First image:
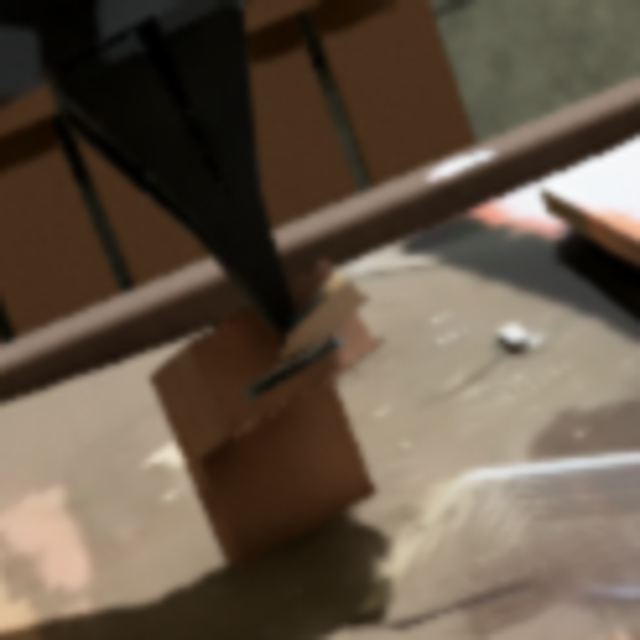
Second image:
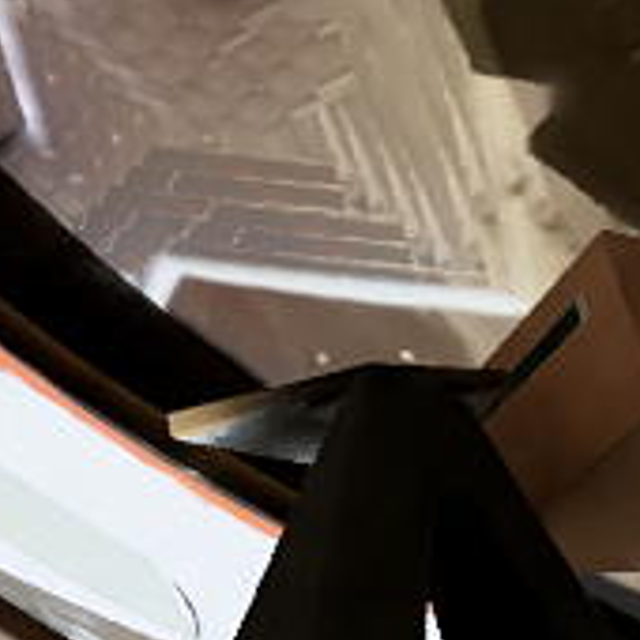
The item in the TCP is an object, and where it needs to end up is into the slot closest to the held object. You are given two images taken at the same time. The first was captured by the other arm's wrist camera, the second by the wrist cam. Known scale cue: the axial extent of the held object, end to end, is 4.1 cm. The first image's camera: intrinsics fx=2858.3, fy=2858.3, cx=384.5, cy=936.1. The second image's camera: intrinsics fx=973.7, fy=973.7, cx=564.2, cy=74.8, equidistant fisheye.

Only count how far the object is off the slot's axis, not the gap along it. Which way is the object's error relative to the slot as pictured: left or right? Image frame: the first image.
Right
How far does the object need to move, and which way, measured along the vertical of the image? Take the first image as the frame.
5.6 mm toward the bottom
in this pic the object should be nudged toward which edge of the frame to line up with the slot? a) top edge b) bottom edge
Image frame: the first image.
b
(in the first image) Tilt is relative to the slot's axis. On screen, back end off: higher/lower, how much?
Higher, 11°
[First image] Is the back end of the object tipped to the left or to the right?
left
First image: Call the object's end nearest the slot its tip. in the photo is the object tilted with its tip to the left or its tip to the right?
right
